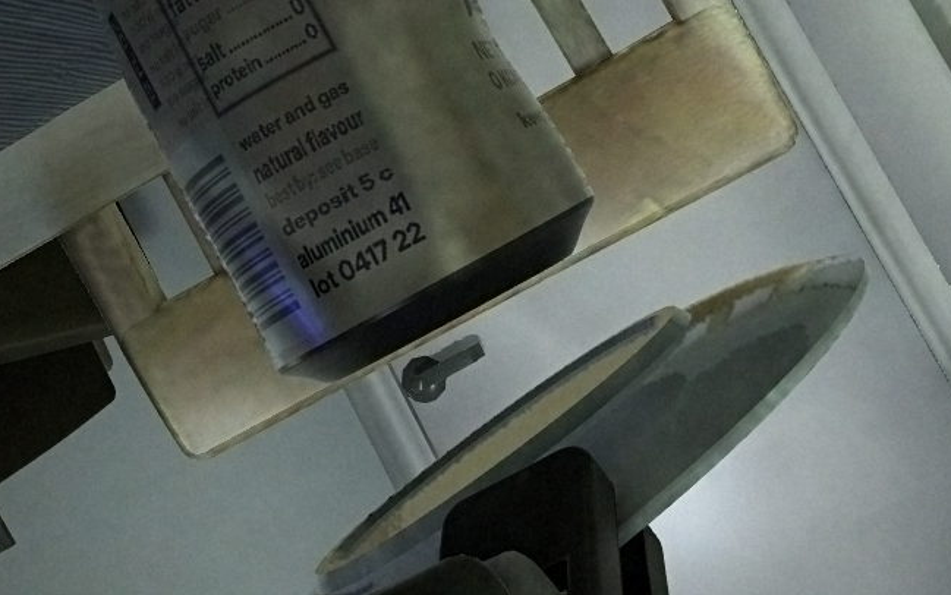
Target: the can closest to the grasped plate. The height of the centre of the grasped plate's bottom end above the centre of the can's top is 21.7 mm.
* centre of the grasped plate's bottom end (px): (498, 433)
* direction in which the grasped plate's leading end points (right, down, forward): [-0.58, -0.81, 0.11]
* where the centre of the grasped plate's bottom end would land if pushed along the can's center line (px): (441, 324)
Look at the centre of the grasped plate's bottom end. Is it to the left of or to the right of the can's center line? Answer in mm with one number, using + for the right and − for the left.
-1.1
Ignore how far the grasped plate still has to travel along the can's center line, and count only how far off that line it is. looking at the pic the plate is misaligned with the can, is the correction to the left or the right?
to the right
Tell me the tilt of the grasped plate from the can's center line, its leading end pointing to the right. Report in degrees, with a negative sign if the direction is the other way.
-7
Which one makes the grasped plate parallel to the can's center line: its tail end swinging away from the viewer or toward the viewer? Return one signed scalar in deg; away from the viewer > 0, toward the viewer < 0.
+1
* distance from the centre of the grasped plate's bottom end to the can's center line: 6.1 mm
